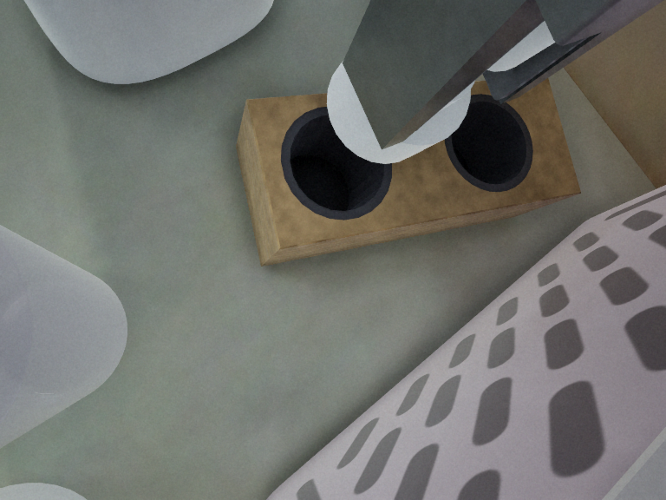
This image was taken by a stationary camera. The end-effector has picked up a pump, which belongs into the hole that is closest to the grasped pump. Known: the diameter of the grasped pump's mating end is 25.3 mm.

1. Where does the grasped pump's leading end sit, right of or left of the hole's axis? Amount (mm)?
1.5 mm right

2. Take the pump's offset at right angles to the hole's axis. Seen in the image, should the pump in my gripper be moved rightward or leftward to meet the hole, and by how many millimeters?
Leftward, 1.5 mm

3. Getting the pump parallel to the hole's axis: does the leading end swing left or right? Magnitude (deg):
1.9° right

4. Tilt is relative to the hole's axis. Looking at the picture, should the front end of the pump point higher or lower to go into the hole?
lower

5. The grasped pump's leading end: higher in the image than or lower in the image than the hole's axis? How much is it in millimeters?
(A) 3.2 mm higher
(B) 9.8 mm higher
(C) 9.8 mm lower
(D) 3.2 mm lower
A

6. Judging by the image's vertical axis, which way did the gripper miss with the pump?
Up

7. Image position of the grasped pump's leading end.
(380, 108)

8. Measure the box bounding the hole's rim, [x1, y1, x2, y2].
[290, 114, 383, 211]

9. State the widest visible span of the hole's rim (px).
101

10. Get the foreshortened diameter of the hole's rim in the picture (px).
89

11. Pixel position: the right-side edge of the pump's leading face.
(430, 116)

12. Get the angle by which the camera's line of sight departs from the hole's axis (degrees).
26.6

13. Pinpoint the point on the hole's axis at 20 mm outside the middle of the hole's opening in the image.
(364, 132)

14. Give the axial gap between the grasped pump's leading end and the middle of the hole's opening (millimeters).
26.1

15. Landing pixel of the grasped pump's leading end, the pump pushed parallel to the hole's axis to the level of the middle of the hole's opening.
(343, 151)

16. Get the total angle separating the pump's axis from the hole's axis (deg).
4.7
